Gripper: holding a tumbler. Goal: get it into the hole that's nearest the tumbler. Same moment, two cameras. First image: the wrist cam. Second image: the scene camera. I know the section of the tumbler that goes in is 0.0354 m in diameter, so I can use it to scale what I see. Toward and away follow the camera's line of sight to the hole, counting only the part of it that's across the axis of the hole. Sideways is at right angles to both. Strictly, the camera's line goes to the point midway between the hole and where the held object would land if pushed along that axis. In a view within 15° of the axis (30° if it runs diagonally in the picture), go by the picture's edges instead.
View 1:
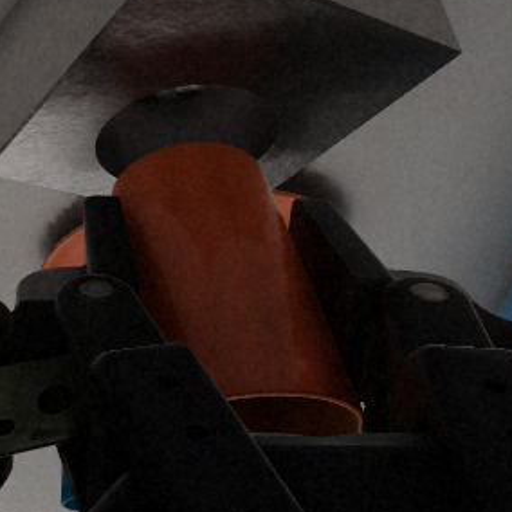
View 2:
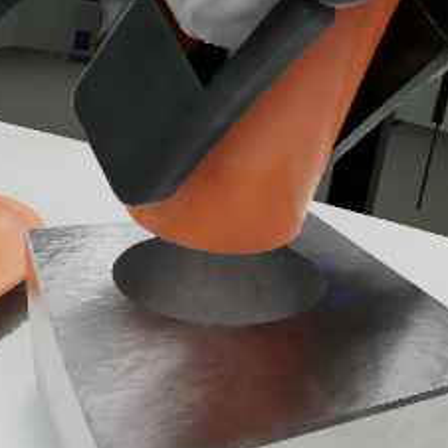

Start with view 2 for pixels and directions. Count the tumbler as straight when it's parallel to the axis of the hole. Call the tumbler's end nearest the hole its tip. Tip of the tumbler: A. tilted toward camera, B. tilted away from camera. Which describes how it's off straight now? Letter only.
B

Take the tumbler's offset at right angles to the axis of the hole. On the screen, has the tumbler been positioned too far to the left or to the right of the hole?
It has been positioned too far to the left.

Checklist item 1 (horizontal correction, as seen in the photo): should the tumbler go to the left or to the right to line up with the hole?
Right

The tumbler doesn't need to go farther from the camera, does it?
No, it doesn't.

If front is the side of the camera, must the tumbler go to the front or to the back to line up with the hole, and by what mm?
To the front, 2.9 mm.

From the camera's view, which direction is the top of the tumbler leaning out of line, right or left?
Right

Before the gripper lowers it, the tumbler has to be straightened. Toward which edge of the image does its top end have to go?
Left
